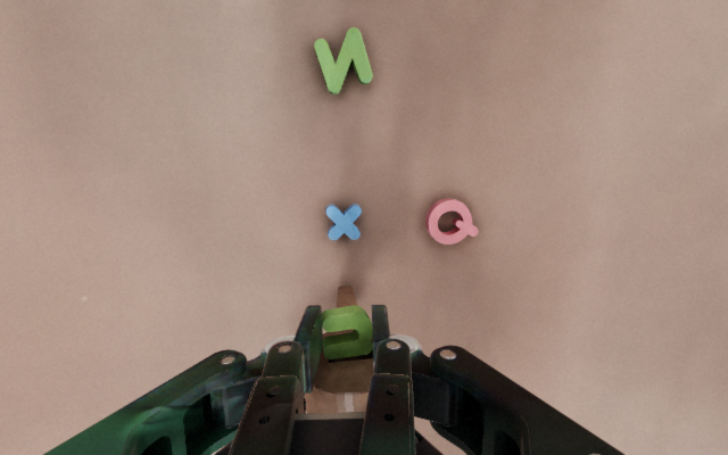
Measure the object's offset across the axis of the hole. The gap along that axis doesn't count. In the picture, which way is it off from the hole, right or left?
left
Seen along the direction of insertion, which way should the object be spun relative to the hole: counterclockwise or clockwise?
It should be spun clockwise.
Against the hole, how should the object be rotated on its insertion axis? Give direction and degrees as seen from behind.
Clockwise 8°
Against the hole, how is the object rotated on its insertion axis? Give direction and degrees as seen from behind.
Anticlockwise 8°
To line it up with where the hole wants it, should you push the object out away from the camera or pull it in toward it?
Push out
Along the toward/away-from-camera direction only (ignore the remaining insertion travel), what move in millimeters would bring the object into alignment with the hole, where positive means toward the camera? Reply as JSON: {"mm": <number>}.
{"mm": -1.7}
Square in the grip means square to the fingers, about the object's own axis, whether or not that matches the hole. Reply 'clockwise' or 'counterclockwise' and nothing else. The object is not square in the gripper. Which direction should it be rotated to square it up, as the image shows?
clockwise
